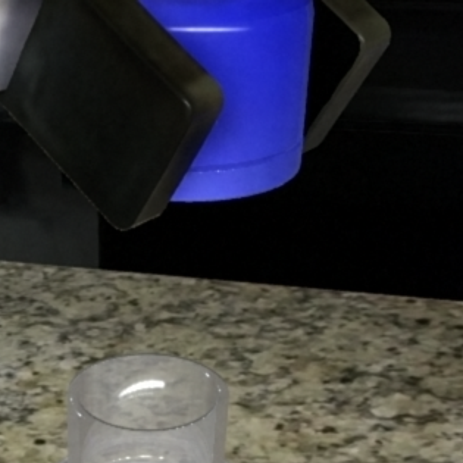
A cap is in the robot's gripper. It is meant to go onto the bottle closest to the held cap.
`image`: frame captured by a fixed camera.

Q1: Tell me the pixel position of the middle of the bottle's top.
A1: (147, 392)

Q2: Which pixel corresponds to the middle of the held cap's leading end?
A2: (189, 164)

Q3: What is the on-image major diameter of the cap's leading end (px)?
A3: 219 px

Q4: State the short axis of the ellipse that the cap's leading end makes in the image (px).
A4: 72 px

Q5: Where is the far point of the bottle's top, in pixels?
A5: (149, 352)

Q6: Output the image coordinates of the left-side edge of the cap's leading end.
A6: (80, 164)

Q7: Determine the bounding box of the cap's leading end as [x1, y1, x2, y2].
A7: [80, 130, 299, 202]

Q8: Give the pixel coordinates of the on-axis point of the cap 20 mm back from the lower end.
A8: (196, 11)

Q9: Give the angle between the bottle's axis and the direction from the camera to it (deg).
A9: 60 deg

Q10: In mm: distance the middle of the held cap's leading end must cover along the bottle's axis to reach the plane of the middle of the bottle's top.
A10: 33.5 mm

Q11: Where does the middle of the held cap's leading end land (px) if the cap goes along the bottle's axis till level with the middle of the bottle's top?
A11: (178, 372)

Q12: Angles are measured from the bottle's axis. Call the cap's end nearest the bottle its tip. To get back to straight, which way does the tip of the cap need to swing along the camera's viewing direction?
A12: Away from the camera

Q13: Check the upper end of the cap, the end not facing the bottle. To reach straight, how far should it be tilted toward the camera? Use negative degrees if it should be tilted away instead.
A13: 2°

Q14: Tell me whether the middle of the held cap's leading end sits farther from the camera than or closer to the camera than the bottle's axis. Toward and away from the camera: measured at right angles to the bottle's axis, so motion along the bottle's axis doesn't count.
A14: farther

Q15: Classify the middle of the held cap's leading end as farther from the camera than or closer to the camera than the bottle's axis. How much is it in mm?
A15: farther, 6.3 mm

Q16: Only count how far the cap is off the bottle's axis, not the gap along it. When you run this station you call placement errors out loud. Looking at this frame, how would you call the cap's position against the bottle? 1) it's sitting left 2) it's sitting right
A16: 2

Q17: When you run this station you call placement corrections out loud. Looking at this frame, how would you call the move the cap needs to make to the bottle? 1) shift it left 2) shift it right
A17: 1

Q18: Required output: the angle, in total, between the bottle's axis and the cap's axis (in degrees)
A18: 2 deg
